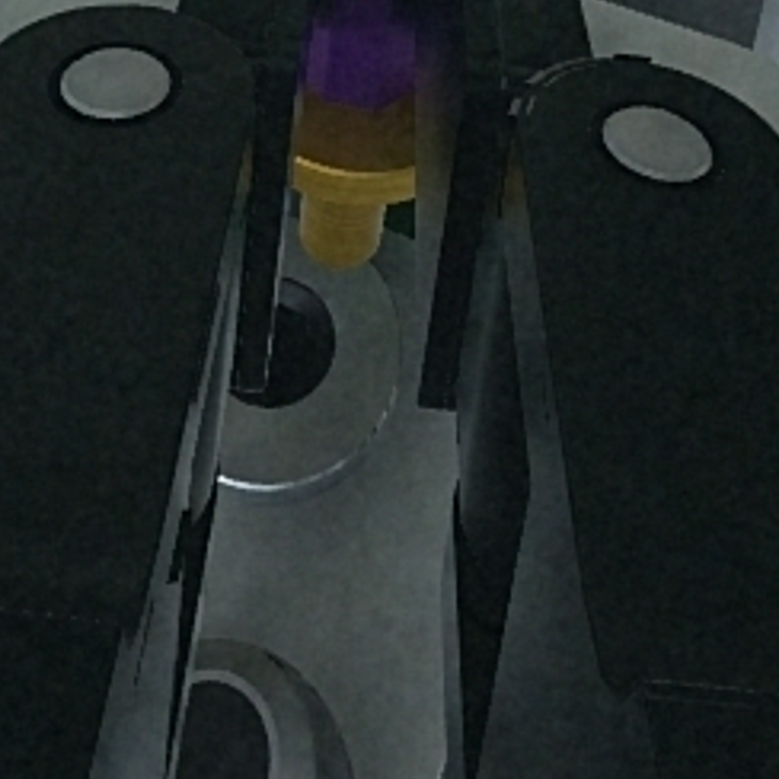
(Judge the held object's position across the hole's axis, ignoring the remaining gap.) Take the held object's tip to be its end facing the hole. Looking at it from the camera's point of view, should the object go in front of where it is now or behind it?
front

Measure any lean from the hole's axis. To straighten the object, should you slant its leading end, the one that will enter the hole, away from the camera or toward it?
away

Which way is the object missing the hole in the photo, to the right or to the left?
It's missing it to the right.
